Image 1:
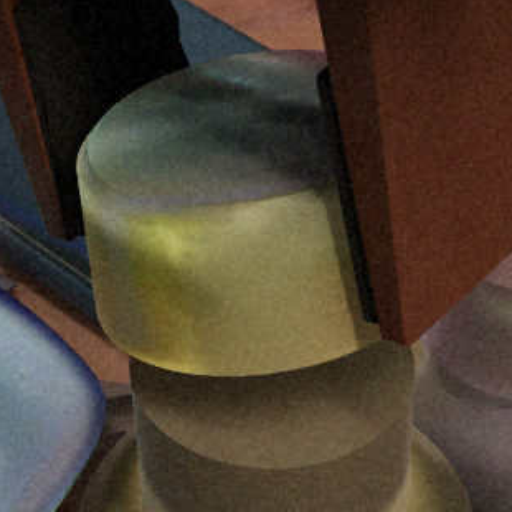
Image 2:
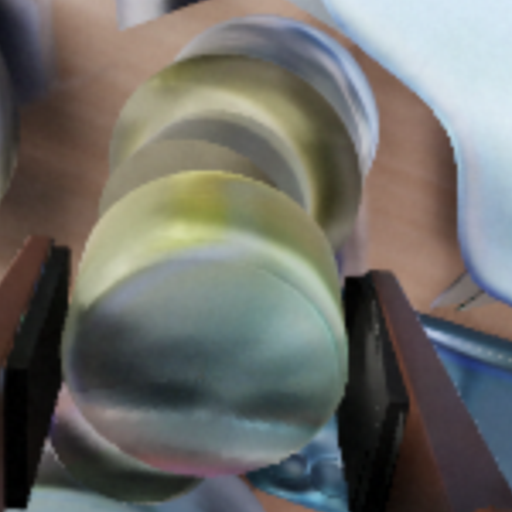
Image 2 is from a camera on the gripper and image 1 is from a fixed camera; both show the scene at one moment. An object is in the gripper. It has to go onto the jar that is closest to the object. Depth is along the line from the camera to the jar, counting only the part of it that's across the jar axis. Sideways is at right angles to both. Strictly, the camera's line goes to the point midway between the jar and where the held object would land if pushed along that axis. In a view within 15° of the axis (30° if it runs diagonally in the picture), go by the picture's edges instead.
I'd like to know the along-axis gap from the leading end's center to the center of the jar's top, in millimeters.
7.8

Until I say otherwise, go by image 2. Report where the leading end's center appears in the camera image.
[208, 292]

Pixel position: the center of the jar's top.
[194, 236]

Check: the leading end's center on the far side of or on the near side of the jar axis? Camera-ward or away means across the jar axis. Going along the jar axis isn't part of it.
Far side

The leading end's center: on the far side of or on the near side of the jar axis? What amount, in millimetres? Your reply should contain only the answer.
4.4 mm to the far side

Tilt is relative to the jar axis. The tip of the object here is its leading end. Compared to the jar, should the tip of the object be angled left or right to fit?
Right.

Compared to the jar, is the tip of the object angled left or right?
Left.

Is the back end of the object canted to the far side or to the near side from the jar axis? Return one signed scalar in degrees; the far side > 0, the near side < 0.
0

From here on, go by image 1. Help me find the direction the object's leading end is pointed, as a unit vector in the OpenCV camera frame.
[0.11, 0.89, 0.44]

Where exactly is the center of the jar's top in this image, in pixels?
[273, 362]

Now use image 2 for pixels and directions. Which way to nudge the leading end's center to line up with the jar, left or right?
Left

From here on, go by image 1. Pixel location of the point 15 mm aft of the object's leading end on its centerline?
[257, 176]

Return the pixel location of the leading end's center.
[272, 275]

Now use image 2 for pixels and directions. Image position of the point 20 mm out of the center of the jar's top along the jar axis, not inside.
[164, 285]

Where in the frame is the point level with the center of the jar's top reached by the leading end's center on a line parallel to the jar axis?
[218, 273]

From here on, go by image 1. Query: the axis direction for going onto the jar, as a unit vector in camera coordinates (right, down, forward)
[-0.02, 0.79, 0.61]

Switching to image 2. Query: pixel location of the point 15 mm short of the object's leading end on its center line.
[206, 344]

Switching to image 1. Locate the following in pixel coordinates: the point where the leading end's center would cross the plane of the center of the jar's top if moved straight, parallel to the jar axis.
[272, 318]

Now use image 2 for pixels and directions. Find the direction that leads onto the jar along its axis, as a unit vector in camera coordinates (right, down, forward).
[0.25, -0.39, 0.89]
